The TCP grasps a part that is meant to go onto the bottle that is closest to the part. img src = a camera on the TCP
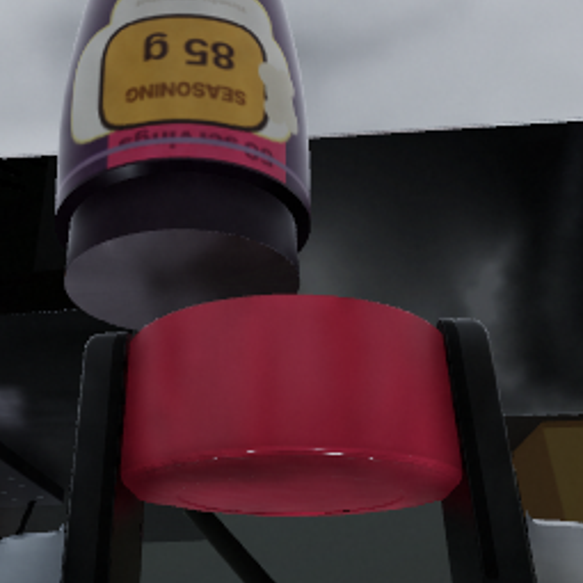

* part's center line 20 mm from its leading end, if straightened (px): (294, 489)
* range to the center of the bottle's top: 13.5 cm

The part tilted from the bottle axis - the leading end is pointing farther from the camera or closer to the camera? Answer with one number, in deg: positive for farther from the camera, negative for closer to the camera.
-2

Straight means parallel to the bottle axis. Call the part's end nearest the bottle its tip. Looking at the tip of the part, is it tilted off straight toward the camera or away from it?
Toward
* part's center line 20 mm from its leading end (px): (289, 489)
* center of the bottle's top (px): (183, 289)

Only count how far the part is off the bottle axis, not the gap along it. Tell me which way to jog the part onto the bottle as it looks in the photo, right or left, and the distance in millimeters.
Left, 16.9 millimeters

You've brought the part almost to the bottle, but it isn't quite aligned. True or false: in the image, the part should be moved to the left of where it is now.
True

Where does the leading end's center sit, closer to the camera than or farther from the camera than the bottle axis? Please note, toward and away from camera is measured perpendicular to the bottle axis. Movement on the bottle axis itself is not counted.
closer

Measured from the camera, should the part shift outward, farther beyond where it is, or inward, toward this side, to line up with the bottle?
Outward
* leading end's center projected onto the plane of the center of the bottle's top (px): (279, 264)

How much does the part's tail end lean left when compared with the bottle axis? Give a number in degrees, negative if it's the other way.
2

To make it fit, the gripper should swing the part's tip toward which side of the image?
Left
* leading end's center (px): (285, 356)
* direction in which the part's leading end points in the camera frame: [0.01, -0.86, 0.51]
